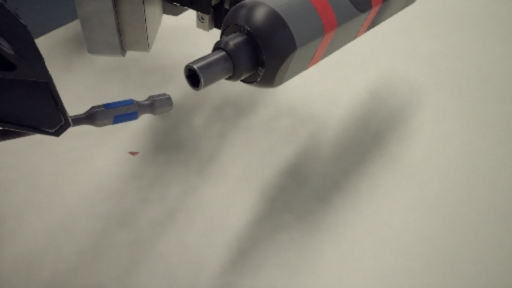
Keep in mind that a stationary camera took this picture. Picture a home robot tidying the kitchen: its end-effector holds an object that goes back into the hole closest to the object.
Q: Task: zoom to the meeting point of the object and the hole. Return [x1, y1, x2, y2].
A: [90, 20, 240, 170]
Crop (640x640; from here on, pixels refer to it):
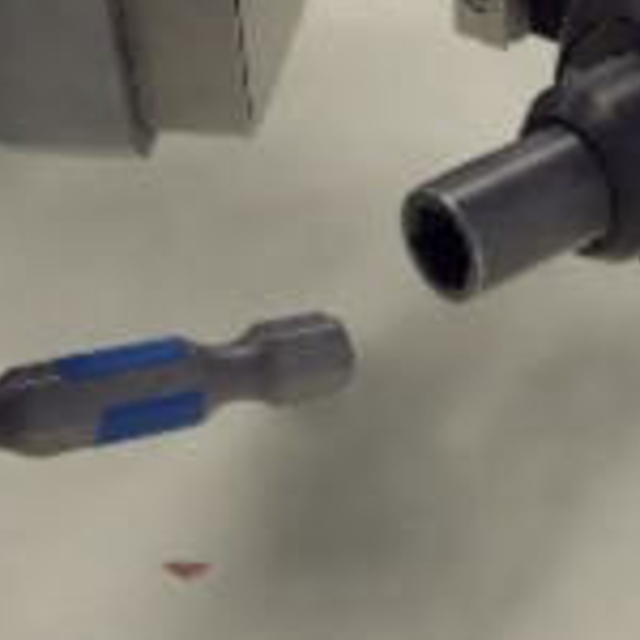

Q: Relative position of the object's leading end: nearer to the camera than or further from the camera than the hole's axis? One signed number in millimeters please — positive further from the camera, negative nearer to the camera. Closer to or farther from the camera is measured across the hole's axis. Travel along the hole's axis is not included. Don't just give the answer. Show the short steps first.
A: Leading end at (343,350), hole at (439,248)
Gap along the axis ≈ 7.6 mm
Pushed straight in, it lands at (413,314)
Its miss has a component of 53.7 px further from the camera
Scale that way ≈ 6.2 px/mm
Offset = 53.7 / 6.2 = 8.7 mm
Final answer: 8.7

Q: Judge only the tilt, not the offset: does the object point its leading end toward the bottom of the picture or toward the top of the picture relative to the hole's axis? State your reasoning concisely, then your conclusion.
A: Leading end at (343,350)
20 mm back along its center line: (97,399)
If it were straight, that would be at (133,458)
The difference has a component of 69.2 px toward the top of the picture
At about 13.44 px/mm, that's 69.2 / 13.44 = 5.1 mm
Its back end leans asin(5.1 / 20) = 15° that way, so its leading end points toward the bottom of the picture
Final answer: Down

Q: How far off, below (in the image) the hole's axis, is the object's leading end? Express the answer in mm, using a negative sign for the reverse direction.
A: 3.9

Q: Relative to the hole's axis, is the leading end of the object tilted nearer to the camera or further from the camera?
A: Nearer

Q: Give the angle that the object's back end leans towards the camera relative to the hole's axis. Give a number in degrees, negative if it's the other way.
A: -8
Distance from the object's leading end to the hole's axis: 9.5 mm
